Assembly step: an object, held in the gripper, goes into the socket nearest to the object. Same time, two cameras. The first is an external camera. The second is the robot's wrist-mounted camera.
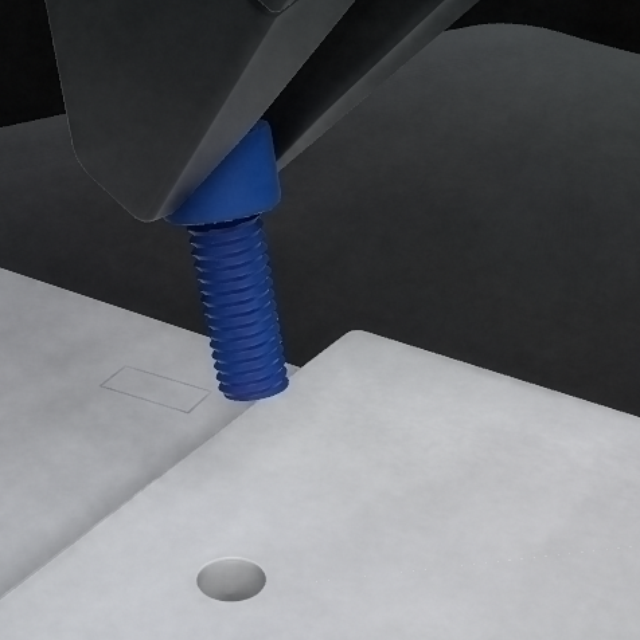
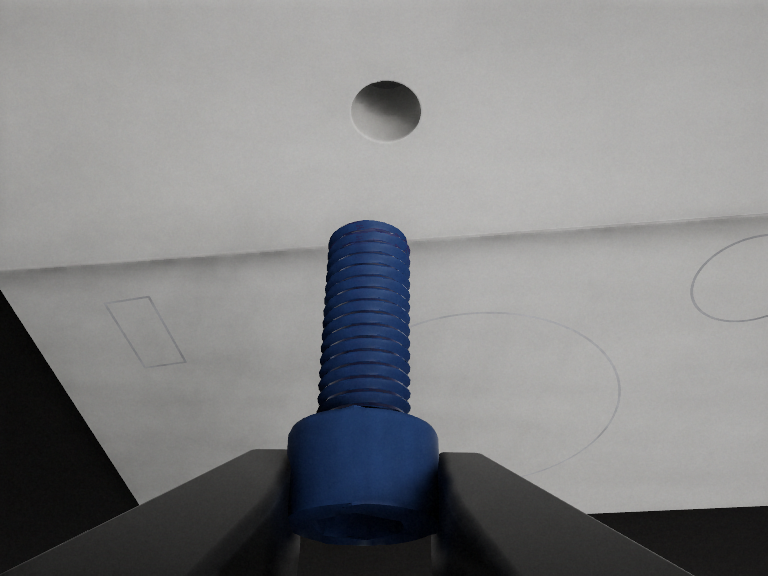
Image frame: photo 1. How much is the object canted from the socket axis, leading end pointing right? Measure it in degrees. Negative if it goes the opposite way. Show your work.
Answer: Leading end at (254, 388)
20 mm back along its center line: (220, 212)
If it were straight, that would be at (253, 219)
The difference has a component of 33.1 px left
At about 9.55 px/mm, that's 33.1 / 9.55 = 3.5 mm
Its rear end leans asin(3.5 / 20) = 10° that way, so its leading end points right
Final answer: +10

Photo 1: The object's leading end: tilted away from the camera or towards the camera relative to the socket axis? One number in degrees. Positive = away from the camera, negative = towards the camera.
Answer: -9

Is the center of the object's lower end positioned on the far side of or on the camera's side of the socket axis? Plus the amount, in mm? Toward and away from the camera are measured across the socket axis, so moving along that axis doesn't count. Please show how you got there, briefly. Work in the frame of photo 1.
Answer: Photo 1: leading end at (254, 388), socket at (231, 578)
Photo 2: leading end at (369, 244), socket at (385, 112)
Let g be the gap along the axis, d the offset away from photo 1's camera, and s the offset to the right in photo 1
s ≈ 3.2 mm
In photo 1 it looks 22.2 mm out along the axis: 0.77 g + 0.64 d - 0.01 s = 22.2
In photo 2 it looks -1.6 mm across the axis (right is positive): -0.76 d - 0.64 s = -1.6
Solving: g = 29.4 mm, d = -0.6 mm
Final answer: Camera's side, 0.6 mm
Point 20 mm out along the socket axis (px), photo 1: (228, 453)
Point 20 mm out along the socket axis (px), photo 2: (385, 208)
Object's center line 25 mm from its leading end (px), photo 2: (363, 488)
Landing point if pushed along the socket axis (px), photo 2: (373, 93)
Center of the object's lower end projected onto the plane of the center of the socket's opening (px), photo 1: (255, 581)

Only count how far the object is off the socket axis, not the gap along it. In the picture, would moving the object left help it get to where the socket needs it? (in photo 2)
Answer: No

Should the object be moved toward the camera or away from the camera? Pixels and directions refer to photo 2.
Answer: away from the camera

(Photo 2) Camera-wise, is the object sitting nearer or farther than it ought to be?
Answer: nearer
